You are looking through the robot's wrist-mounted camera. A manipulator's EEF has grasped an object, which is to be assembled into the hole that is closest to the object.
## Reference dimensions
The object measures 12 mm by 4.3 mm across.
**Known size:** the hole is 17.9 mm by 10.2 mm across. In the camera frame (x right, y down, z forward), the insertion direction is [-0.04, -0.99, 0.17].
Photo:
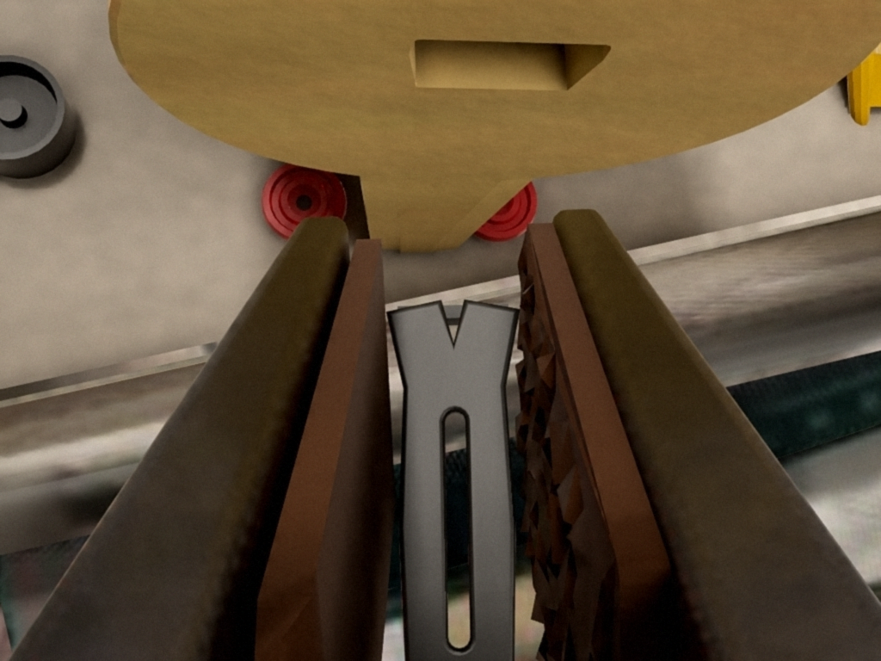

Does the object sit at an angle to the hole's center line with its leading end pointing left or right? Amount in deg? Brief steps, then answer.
Leading end at (452, 304)
30 mm back along its center line: (459, 648)
If it were straight, that would be at (466, 646)
The difference has a component of 6.3 px left
At about 11.71 px/mm, that's 6.3 / 11.71 = 0.5 mm
Its back end leans asin(0.5 / 30) = 1° that way, so its leading end points right
=> Right, 1°
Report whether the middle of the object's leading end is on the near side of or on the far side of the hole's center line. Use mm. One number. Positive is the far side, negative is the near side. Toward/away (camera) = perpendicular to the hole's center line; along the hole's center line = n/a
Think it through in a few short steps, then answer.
Leading end at (452, 304), hole at (503, 66)
Gap along the axis ≈ 21.6 mm
Pushed straight in, it lands at (444, 80)
Its miss has a component of 10.0 px to the far side
Scale that way ≈ 4.42 px/mm
Offset = 10.0 / 4.42 = 2.3 mm
=> 2.3
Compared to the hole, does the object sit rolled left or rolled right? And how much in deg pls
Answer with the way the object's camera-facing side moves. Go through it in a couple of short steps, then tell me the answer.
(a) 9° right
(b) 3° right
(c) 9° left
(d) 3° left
Across its leading end, its midline runs from (387, 305) to (518, 303)
Matched to the hole, that would run from (387, 302) to (517, 305)
So it's rolled about 9° left
=> c
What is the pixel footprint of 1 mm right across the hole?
10.9
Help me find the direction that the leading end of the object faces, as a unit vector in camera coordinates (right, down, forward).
[-0.02, -0.97, 0.22]
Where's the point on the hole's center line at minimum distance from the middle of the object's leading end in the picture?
(514, 296)
